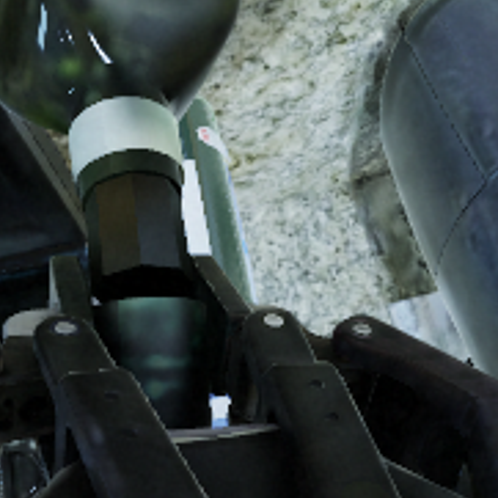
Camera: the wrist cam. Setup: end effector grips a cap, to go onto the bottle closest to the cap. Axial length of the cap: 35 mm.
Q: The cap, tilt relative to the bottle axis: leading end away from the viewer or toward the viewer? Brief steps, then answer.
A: If it were straight, the cap would be seen about 65° from end-on
It's seen about 78° from end-on
Its back end leans 78 - 65 = 13° away from the viewer, so its leading end points toward the viewer
=> Toward

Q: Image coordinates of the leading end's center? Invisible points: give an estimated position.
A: (142, 312)

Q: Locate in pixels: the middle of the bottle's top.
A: (142, 289)

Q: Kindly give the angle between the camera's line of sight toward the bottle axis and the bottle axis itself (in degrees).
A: 63

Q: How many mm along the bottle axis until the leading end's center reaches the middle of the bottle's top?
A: 5.8 mm

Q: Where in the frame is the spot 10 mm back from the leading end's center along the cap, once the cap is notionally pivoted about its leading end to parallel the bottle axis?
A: (145, 350)

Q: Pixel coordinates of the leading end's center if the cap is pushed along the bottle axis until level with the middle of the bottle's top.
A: (140, 290)
